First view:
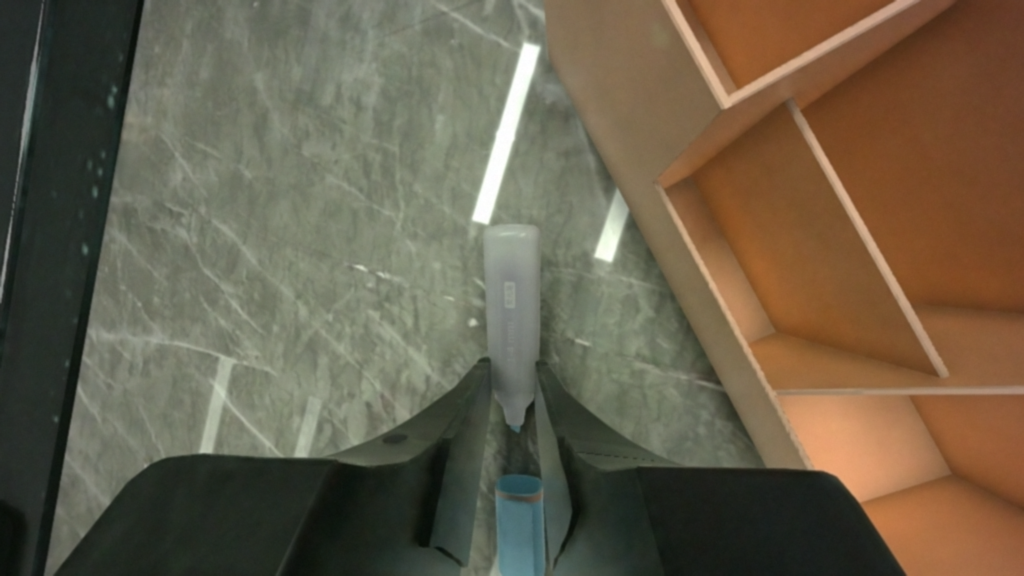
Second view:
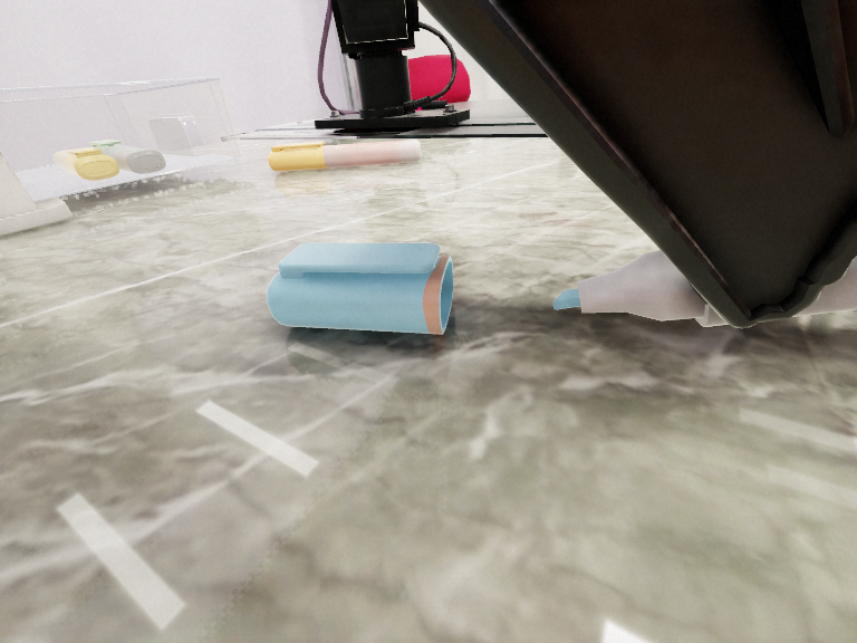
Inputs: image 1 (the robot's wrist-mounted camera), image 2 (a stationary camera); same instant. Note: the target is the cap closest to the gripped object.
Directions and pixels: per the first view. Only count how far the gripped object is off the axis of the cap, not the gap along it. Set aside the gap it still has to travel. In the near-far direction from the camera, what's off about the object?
It's too far from the camera.
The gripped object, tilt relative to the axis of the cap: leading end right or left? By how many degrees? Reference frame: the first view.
1° left
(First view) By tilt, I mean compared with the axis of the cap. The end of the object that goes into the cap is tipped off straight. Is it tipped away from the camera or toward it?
away
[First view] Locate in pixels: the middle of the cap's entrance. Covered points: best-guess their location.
(519, 484)
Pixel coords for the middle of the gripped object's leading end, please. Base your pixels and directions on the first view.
(516, 431)
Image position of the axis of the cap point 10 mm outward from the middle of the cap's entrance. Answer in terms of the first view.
(518, 464)
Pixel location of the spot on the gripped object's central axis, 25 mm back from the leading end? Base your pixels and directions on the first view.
(516, 388)
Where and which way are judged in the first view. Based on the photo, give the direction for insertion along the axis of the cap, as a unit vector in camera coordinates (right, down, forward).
[0.04, 1.00, 0.03]
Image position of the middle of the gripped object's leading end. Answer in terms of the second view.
(553, 303)
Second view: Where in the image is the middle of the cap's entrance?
(447, 293)
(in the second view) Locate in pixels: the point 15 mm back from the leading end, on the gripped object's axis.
(622, 292)
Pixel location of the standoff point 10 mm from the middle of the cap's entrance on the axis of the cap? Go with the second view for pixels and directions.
(487, 294)
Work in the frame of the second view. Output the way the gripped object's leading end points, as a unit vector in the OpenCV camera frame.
[-0.91, 0.14, 0.39]
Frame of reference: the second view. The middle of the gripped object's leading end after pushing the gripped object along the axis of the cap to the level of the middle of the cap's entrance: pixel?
(447, 300)
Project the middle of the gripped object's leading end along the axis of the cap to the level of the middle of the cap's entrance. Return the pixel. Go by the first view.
(518, 481)
